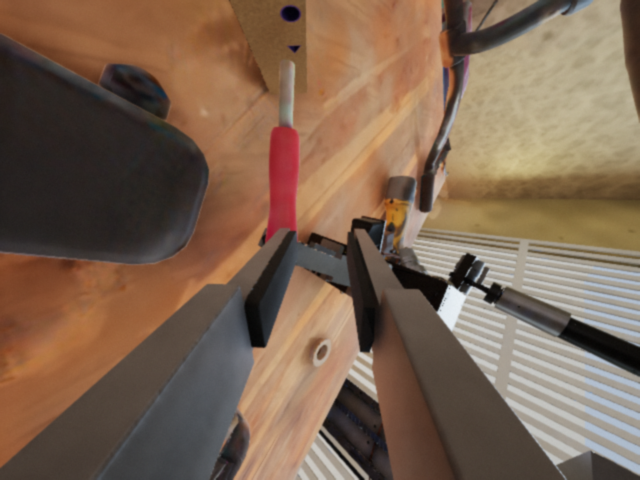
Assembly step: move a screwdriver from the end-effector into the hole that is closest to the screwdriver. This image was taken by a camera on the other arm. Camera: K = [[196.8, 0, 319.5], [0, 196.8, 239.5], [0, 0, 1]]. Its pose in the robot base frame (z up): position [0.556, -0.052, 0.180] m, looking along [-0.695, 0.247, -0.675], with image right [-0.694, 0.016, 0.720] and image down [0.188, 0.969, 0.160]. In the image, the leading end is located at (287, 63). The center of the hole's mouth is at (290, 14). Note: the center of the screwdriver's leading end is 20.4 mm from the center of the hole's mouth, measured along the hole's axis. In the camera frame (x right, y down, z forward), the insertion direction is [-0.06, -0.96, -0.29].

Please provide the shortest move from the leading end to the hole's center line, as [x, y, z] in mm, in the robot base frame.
[-3.2, -0.2, 2.0]
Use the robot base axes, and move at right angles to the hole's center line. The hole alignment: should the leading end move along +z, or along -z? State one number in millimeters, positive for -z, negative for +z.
-2.0
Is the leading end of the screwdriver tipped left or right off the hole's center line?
Right
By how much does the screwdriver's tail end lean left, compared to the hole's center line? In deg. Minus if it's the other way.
8
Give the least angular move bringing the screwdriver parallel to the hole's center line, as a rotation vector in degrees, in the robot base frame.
[5, 0, 6]
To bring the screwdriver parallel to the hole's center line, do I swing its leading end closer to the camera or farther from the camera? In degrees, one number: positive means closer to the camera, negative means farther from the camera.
0
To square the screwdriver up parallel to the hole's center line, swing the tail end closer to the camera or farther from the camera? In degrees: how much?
0°
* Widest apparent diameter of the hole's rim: 18 px
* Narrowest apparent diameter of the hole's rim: 15 px
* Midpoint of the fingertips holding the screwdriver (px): (274, 243)
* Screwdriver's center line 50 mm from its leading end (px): (284, 165)
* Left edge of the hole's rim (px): (281, 14)
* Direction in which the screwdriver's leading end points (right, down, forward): [0.08, -0.96, -0.27]
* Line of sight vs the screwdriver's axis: 65°
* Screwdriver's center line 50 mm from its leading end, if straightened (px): (296, 166)
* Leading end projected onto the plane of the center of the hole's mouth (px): (282, 13)
